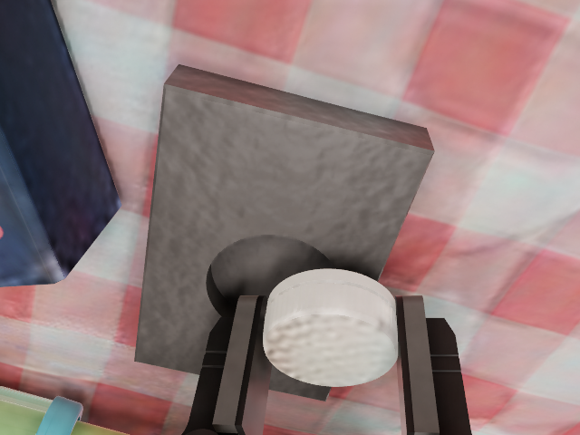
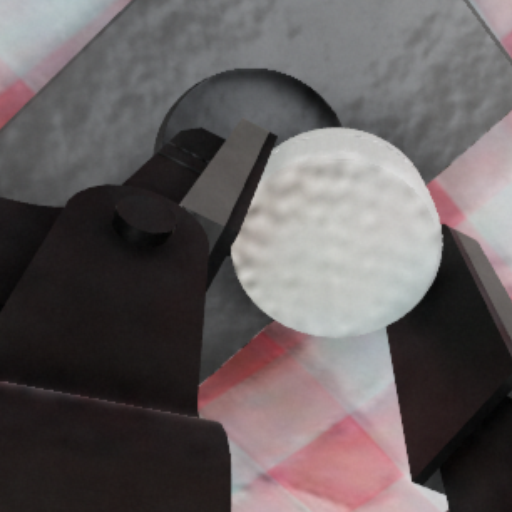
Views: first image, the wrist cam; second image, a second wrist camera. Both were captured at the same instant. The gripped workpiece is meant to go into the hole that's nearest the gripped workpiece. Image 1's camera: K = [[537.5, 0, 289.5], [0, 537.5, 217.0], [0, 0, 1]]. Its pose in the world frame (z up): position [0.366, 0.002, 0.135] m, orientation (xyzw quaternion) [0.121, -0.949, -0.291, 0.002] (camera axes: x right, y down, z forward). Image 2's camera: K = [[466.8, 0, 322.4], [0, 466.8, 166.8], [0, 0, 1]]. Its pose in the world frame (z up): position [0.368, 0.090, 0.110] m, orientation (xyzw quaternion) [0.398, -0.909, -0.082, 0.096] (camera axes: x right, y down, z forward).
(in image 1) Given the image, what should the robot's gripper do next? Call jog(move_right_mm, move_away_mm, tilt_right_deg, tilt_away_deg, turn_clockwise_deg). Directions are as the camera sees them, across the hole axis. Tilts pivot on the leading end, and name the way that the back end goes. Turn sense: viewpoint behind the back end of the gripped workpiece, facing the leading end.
jog(-17.0, 3.1, 1, -10, 0)
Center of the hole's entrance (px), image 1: (273, 290)
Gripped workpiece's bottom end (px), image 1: (331, 311)
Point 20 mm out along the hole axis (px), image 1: (266, 340)
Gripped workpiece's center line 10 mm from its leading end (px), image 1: (330, 342)
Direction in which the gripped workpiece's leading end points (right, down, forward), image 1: [0.09, -0.68, 0.72]
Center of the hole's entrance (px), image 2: (253, 167)
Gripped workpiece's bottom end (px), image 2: (335, 217)
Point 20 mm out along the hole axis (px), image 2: (249, 195)
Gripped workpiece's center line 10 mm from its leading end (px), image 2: (336, 243)
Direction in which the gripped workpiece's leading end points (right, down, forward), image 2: [0.01, -0.34, 0.94]
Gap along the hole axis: 0.010 m
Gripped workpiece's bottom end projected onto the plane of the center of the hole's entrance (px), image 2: (328, 201)
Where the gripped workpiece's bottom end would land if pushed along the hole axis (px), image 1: (331, 286)
